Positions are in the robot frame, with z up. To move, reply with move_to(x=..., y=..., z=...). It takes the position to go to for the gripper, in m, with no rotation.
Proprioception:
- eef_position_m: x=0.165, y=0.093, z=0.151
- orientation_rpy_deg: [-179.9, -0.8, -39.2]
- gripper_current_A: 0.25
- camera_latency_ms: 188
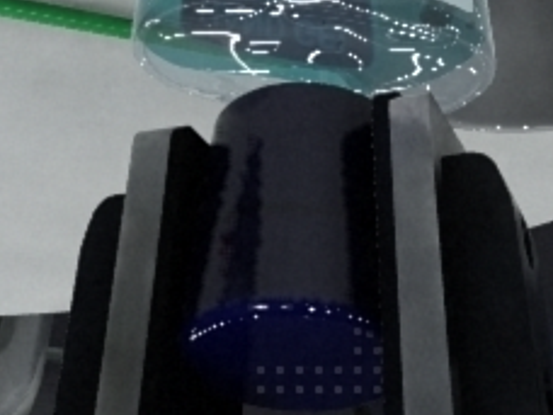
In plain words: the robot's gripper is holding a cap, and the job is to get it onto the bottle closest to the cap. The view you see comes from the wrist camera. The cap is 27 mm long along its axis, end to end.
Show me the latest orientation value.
[-179.9, -0.8, -39.2]
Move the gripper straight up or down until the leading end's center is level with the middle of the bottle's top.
move_to(x=0.165, y=0.093, z=0.145)
